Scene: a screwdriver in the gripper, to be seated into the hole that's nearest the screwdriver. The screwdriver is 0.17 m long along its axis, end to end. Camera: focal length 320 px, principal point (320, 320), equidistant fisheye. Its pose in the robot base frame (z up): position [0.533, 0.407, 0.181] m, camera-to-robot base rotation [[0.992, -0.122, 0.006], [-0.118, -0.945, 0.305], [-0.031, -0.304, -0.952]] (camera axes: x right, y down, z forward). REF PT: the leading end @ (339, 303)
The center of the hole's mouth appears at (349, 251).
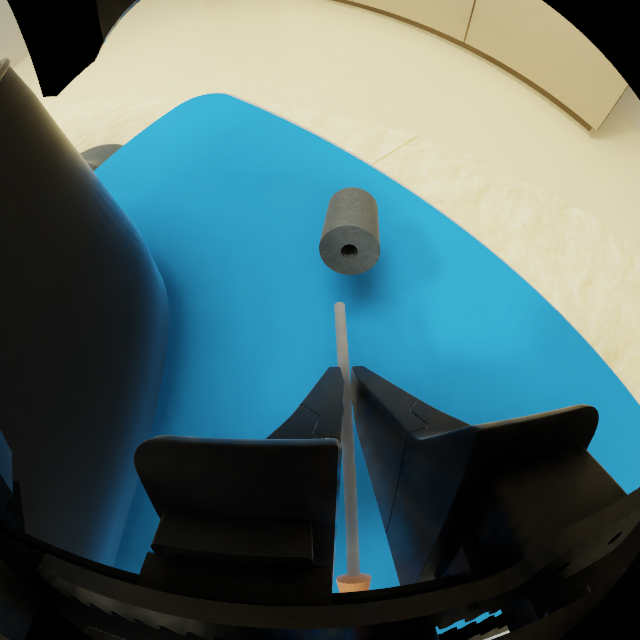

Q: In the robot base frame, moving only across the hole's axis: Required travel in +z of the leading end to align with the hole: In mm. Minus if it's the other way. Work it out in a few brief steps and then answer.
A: Move right ≈ 2.1 mm, along [0.97, -0.24, 0.00]
Move away from the camera ≈ -8.4 mm, along [-0.10, -0.42, -0.90]
z: 2.1 × 0.0 + -8.4 × -0.9 = 7.6 mm
So: +7.6
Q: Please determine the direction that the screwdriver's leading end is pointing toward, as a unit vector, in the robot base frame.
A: [0.08, 0.99, -0.15]
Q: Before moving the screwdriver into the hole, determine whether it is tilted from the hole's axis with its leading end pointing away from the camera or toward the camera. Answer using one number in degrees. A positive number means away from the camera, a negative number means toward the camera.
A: -17
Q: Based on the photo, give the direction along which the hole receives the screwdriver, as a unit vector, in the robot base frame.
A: [0.21, 0.88, -0.43]
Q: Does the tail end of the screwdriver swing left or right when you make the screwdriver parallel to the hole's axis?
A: left
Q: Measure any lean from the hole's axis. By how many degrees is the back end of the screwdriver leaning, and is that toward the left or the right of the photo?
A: 9°, toward the right.
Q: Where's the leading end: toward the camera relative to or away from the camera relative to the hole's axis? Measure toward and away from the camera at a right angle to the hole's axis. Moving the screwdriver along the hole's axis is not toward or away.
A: away
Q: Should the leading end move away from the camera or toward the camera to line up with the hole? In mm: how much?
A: toward, 8.4 mm
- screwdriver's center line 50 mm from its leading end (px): (347, 429)
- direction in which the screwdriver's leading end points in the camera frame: [-0.03, -0.89, 0.44]
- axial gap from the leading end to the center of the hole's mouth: 25.3 mm
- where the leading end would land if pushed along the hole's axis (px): (343, 266)
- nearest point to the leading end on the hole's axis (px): (346, 288)
